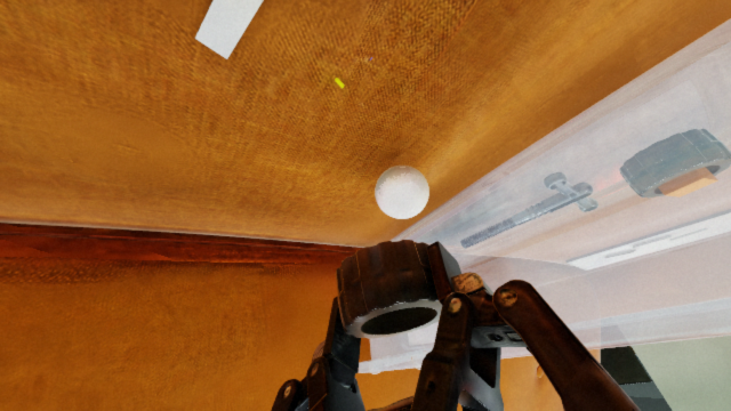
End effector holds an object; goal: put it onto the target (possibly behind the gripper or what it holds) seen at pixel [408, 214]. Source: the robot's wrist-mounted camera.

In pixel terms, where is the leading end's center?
(386, 267)

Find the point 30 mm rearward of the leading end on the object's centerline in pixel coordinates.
(398, 319)

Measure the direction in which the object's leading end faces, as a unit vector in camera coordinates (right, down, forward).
[-0.16, -0.75, 0.64]

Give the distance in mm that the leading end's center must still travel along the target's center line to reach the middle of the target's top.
29.8 mm

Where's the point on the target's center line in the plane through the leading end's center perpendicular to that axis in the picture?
(422, 257)

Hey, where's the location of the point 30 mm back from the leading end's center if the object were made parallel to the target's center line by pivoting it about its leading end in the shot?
(399, 320)

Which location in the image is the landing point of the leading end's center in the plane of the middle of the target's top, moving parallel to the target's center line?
(375, 224)

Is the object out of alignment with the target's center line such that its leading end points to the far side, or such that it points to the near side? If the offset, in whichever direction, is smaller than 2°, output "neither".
Far side

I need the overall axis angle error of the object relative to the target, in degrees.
8°
